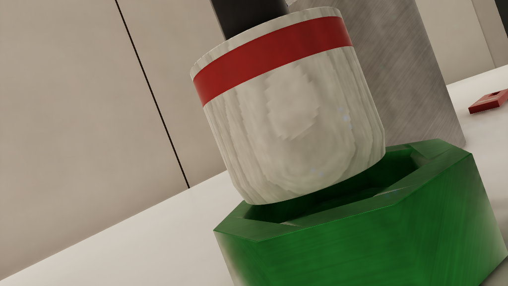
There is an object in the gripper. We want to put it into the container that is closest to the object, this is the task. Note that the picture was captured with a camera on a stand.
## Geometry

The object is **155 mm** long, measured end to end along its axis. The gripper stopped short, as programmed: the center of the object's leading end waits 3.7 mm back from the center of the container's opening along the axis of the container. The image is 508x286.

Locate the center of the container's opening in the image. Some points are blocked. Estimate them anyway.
(329, 182)
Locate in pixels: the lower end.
(312, 175)
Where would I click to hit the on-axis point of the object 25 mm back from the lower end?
(286, 106)
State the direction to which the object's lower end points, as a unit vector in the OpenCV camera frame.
[0.36, 0.93, 0.03]
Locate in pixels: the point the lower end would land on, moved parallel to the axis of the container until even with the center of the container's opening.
(316, 185)
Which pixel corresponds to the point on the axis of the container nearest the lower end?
(325, 172)
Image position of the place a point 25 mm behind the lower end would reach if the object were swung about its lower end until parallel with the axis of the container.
(286, 106)
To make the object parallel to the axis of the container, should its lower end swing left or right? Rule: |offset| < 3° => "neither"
neither
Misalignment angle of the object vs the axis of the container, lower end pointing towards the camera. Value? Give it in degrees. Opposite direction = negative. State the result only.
0
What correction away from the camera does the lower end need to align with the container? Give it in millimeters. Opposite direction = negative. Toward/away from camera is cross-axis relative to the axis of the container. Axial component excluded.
-2.0
